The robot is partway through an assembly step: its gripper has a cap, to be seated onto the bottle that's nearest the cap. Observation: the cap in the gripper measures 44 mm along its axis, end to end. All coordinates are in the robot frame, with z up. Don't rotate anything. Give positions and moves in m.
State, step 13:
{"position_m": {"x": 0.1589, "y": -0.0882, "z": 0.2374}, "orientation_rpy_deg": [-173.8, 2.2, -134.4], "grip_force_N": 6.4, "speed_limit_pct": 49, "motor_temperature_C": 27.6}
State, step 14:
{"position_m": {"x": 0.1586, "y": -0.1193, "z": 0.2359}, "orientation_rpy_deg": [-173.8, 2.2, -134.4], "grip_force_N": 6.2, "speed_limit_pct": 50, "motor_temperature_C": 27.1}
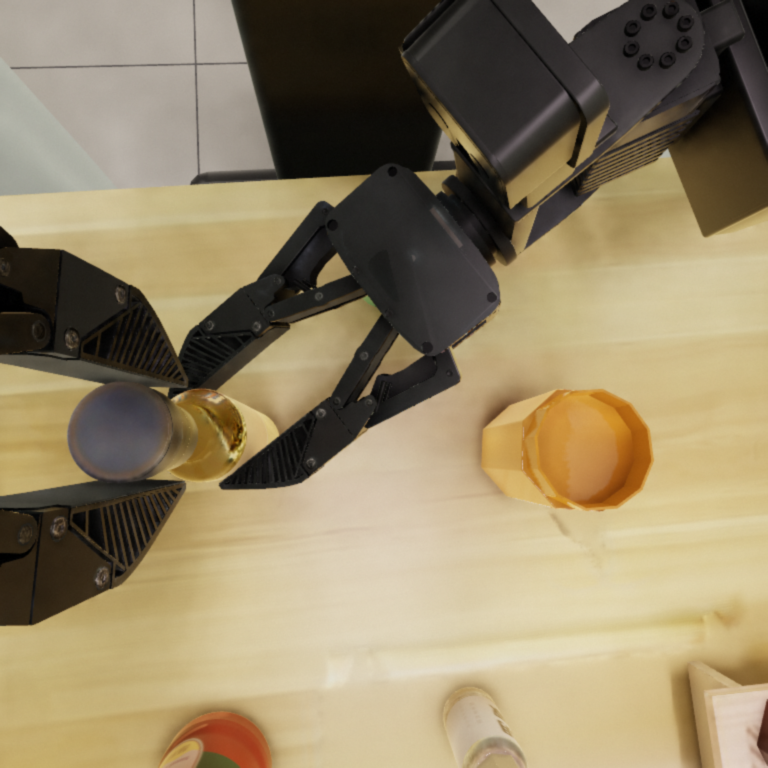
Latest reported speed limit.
50%
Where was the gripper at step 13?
{"x": 0.1589, "y": -0.0882, "z": 0.2374}
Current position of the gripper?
{"x": 0.1586, "y": -0.1193, "z": 0.2359}
